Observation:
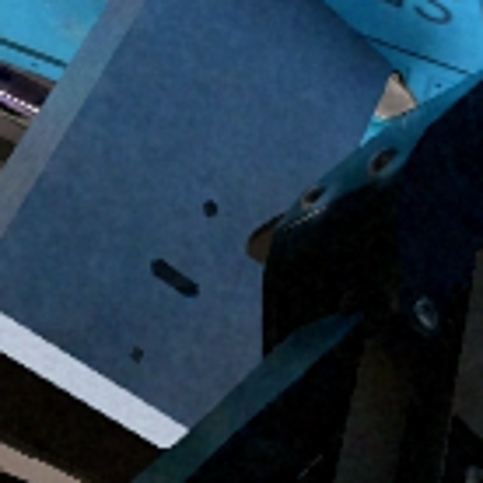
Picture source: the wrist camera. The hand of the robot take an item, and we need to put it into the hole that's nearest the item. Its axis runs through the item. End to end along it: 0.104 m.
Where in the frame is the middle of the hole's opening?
(175, 279)

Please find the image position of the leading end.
(255, 255)

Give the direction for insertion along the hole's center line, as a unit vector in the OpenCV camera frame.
[-0.62, 0.18, 0.76]

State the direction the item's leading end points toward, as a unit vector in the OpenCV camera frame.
[-0.64, 0.36, 0.68]

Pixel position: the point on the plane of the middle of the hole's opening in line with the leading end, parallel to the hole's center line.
(184, 265)

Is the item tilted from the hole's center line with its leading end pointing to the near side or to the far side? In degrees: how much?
Can't tell exactly from this view: probably between 11 degrees to the near side and 17 degrees to the far side. A closer look or another angle would help.

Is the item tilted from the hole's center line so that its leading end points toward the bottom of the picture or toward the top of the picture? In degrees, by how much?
Unclear from this view: somewhere between 2 degrees up and 26 degrees down. A closer look or another angle would help.

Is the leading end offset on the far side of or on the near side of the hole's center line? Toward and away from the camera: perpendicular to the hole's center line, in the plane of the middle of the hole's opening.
far side

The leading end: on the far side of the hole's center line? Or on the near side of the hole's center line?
far side

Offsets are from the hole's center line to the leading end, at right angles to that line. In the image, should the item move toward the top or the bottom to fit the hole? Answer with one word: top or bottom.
bottom
